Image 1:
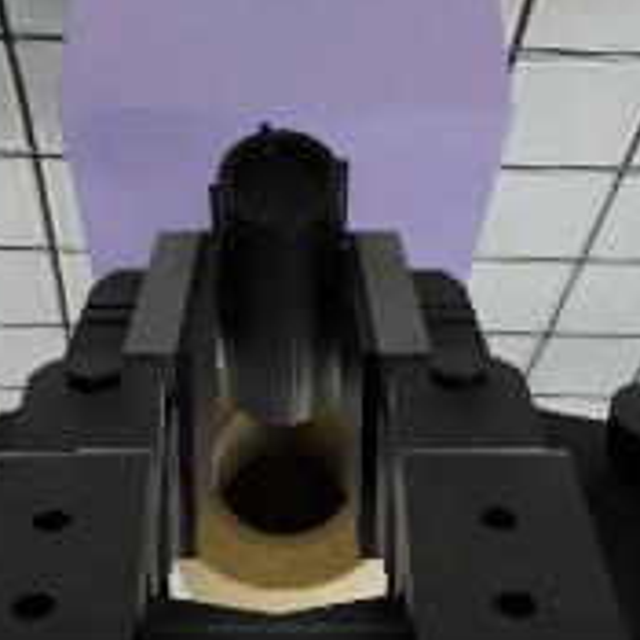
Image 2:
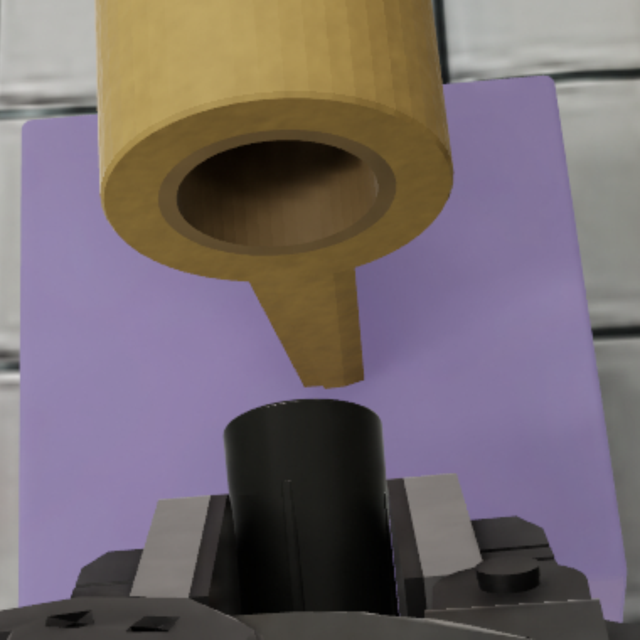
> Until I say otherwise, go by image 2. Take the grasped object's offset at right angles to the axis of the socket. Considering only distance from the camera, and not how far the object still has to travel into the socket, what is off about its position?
It is too far from the camera
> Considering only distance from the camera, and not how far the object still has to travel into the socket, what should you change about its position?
Move it closer to the camera
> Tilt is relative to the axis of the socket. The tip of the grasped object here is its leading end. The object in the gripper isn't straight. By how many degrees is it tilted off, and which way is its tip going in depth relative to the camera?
5°, tip toward the camera
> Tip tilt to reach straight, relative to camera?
5° away from the camera.
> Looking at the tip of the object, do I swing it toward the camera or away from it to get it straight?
Away
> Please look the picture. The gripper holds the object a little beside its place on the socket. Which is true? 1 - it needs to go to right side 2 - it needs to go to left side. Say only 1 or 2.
2
